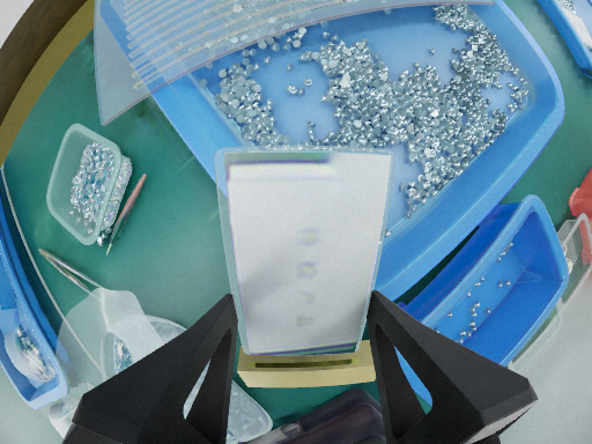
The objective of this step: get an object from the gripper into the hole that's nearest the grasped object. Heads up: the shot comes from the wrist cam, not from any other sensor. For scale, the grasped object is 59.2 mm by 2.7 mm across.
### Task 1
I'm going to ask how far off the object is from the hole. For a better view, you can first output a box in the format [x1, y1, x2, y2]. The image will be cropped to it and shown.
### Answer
[160, 124, 480, 444]
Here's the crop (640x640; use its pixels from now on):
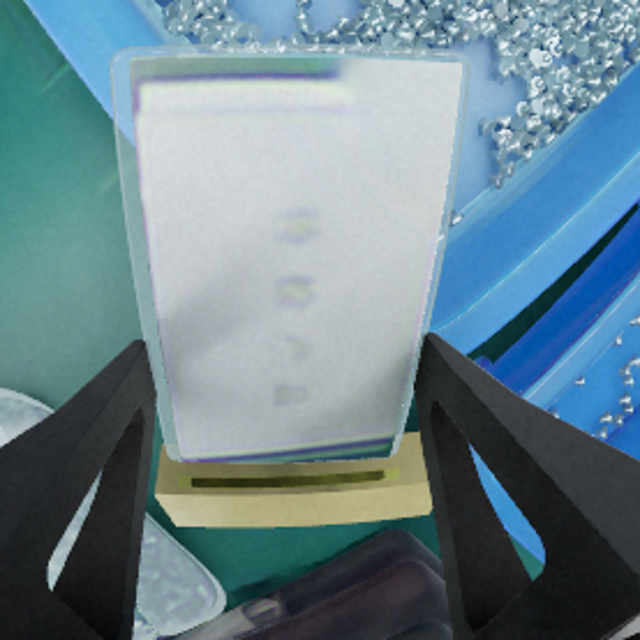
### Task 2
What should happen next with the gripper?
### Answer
Swing the object's back end 6.1 degrees to the left and 8.8 degrees nearer to the camera, pivoting on its leading end. Shift the object 6.7 mm further from the camera. Then push it straight in.
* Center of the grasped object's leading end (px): [283, 460]
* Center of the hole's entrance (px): [287, 481]
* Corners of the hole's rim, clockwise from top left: [191, 477], [384, 469], [385, 479], [190, 487]
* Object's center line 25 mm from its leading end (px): [285, 397]
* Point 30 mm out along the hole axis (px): [280, 436]
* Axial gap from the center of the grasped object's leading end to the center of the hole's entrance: 28.6 mm
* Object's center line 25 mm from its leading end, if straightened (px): [275, 411]
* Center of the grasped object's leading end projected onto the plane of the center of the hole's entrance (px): [289, 500]
